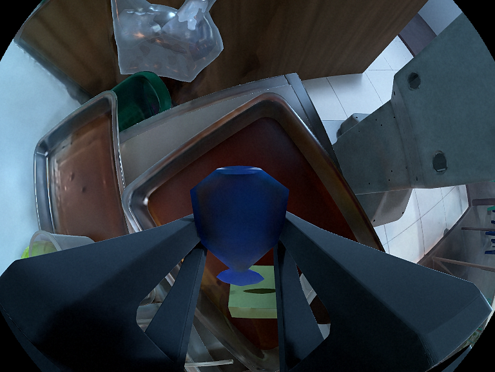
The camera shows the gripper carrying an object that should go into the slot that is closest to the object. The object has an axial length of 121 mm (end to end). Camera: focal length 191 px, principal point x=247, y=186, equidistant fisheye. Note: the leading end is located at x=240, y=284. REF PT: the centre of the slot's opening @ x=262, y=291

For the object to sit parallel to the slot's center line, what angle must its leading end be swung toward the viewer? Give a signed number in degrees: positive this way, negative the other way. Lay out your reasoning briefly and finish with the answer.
Leading end at x=240, y=284
50 mm back along its center line: x=240, y=266
If it were straight, that would be at x=238, y=253
The difference has a component of 12.2 px toward the viewer
At about 1.54 px/mm, that's 12.2 / 1.54 = 7.9 mm
Its rear end leans asin(7.9 / 50) = 9° that way, so its leading end points away from the viewer
So: 9
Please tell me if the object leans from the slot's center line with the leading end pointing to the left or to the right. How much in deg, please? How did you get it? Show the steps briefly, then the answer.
Leading end at x=240, y=284
50 mm back along its center line: x=240, y=266
If it were straight, that would be at x=238, y=253
The difference has a component of 3.5 px to the right
At about 1.77 px/mm, that's 3.5 / 1.77 = 2.0 mm
Its rear end leans asin(2.0 / 50) = 2° that way, so its leading end points to the left
So: Left, 2°
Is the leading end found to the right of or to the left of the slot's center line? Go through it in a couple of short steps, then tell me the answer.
Leading end at x=240, y=284, slot at x=262, y=291
Gap along the axis ≈ 28.5 mm
Pushed straight in, it lands at x=241, y=294
Its miss has a component of 20.2 px to the left
Scale that way ≈ 1.09 px/mm
Offset = 20.2 / 1.09 = 18.5 mm
So: Left
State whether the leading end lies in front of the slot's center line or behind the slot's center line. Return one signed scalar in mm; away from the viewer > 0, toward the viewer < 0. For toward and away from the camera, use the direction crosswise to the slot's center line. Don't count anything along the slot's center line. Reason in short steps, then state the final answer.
Leading end at x=240, y=284, slot at x=262, y=291
Gap along the axis ≈ 28.5 mm
Pushed straight in, it lands at x=241, y=294
Its miss has a component of 4.9 px toward the viewer
Scale that way ≈ 0.99 px/mm
Offset = 4.9 / 0.99 = 4.9 mm
So: -4.9
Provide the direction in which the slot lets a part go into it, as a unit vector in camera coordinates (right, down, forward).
[0.00, 0.77, 0.64]
